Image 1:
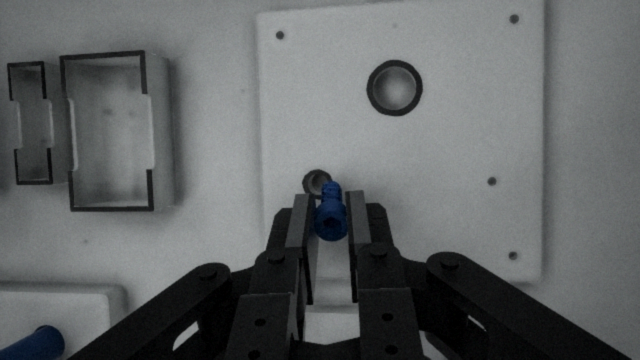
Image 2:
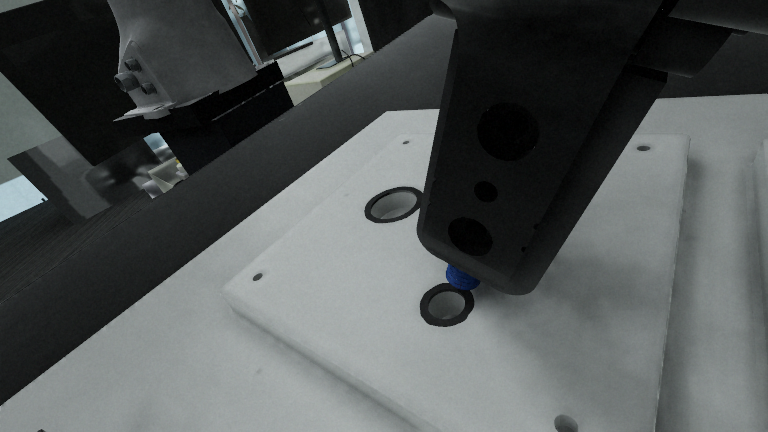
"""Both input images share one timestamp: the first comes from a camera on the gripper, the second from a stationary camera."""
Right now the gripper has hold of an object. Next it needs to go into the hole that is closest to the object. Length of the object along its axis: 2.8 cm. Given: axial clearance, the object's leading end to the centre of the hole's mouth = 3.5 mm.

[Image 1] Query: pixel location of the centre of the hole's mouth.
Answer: (317, 184)
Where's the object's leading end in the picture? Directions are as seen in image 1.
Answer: (331, 189)
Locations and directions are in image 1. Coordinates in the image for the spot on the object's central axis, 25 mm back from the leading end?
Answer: (331, 221)
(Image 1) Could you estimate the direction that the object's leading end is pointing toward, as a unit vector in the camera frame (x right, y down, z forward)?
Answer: [0.03, -0.43, 0.90]
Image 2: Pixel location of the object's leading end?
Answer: (462, 277)
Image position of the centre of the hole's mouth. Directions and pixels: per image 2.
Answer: (446, 303)
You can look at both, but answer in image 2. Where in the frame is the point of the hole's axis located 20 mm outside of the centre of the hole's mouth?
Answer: (427, 240)
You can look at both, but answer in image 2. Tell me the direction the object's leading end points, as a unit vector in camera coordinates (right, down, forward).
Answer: [-0.08, 0.75, 0.66]
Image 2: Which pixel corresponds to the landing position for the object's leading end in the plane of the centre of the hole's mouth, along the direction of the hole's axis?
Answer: (464, 287)
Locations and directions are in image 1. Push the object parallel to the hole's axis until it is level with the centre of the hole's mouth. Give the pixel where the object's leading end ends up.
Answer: (332, 189)
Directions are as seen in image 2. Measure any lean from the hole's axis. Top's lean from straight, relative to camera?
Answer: 7° toward the camera.
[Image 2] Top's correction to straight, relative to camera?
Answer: 7° away from the camera.
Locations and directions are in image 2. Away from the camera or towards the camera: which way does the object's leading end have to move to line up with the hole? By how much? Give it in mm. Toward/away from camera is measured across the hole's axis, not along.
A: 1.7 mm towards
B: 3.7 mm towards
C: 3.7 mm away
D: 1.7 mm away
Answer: B
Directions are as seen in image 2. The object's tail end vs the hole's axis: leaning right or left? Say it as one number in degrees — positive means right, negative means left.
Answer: 21
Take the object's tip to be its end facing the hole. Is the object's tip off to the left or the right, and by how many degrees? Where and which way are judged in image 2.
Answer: The left, 21°
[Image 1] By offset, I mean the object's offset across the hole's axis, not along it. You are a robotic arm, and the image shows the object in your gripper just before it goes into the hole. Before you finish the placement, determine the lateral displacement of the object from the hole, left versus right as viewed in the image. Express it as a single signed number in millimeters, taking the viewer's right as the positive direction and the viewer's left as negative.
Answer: +6.2 mm
